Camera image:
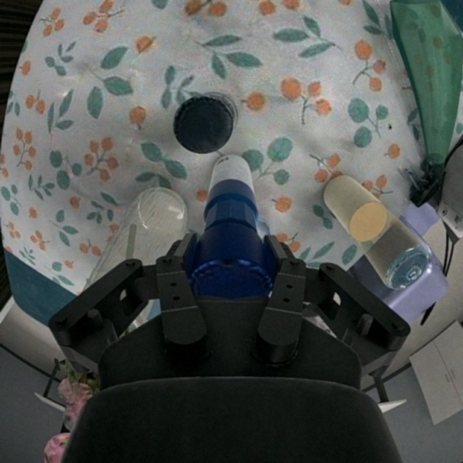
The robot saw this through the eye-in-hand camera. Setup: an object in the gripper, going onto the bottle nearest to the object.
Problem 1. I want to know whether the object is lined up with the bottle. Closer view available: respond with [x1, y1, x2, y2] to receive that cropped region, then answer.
[170, 190, 280, 300]
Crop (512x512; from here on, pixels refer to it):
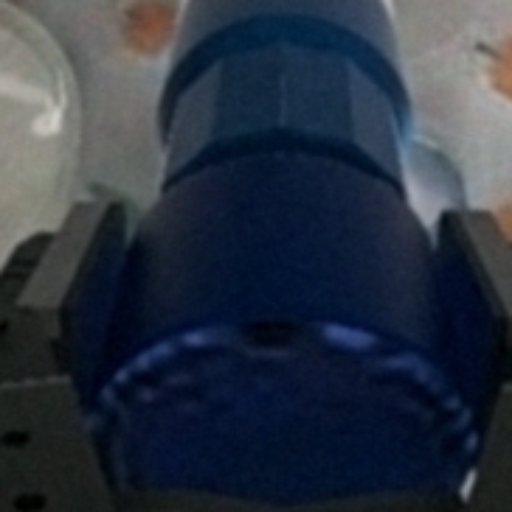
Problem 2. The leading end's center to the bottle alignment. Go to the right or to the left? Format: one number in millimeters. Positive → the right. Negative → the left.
0.0
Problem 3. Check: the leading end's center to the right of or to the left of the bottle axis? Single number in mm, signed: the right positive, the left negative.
0.0
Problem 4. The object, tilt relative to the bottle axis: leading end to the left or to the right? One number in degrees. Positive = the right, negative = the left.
0
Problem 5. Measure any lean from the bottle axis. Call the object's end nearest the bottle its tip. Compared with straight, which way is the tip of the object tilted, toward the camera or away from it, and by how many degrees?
Toward the camera, 4°
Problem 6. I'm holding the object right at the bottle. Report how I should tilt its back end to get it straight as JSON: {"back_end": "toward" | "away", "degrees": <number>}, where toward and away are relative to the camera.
{"back_end": "toward", "degrees": 4}
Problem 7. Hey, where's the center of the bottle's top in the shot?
(282, 242)
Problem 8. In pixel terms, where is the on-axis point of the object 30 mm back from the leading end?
(279, 435)
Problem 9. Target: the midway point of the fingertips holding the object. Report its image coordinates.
(281, 277)
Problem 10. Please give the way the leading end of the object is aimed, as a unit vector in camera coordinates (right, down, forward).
[0.00, -0.60, 0.80]
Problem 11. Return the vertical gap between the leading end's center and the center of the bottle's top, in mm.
9.2 mm
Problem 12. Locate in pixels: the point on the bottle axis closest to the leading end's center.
(281, 279)
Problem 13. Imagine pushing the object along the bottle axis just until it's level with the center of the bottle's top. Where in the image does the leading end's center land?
(282, 244)
